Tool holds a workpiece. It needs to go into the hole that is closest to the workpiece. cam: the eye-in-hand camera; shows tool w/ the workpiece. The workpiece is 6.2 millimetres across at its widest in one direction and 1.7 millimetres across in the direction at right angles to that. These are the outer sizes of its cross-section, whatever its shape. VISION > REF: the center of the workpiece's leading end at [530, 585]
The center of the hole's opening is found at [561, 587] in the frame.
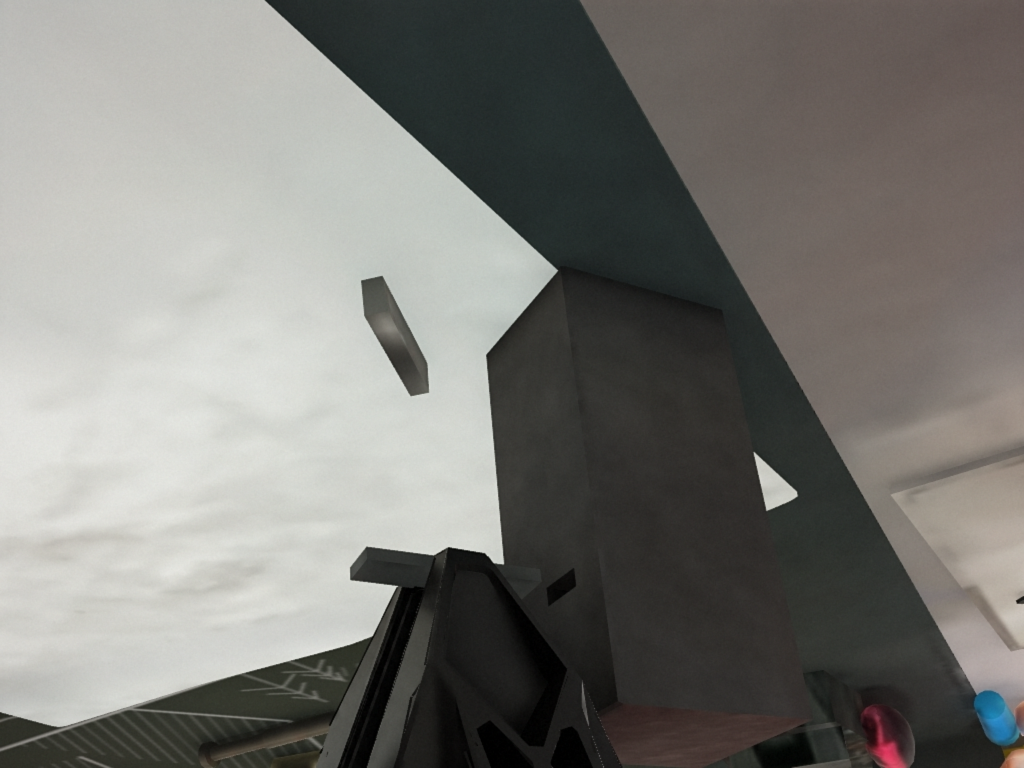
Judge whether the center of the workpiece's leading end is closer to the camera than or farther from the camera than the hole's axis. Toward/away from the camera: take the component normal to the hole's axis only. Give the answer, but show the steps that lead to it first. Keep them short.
Leading end at [530, 585], hole at [561, 587]
Gap along the axis ≈ 5.7 mm
Pushed straight in, it lands at [569, 590]
Its miss has a component of 9.0 px closer to the camera
Scale that way ≈ 3.98 px/mm
Offset = 9.0 / 3.98 = 2.3 mm
=> closer
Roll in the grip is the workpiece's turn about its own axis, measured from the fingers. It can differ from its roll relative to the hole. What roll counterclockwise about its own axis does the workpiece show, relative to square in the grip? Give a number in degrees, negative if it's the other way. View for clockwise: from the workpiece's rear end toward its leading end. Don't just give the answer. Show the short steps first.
Across its leading end, its midline runs from [530, 579] to [531, 591]
Square in the fingers, that would run from [530, 579] to [531, 591]
So it's rolled about 0°
=> 0
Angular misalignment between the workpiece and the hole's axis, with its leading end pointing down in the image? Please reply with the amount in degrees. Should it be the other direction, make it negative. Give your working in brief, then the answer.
Leading end at [530, 585]
20 mm back along its center line: [383, 567]
If it were straight, that would be at [383, 566]
The difference has a component of 1.6 px down in the image
At about 8.64 px/mm, that's 1.6 / 8.64 = 0.2 mm
Its rear end leans asin(0.2 / 20) = 1° that way, so its leading end points up in the image
=> -1
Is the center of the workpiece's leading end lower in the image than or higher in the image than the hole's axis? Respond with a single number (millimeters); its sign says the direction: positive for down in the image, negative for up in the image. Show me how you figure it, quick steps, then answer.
Leading end at [530, 585], hole at [561, 587]
Gap along the axis ≈ 5.7 mm
Pushed straight in, it lands at [569, 590]
Its miss has a component of 2.3 px down in the image
Scale that way ≈ 7.9 px/mm
Offset = 2.3 / 7.9 = 0.3 mm
=> 0.3
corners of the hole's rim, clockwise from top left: [546, 587], [574, 567], [576, 586], [548, 606]
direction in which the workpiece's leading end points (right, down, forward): [0.87, 0.18, 0.46]
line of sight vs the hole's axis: 60°
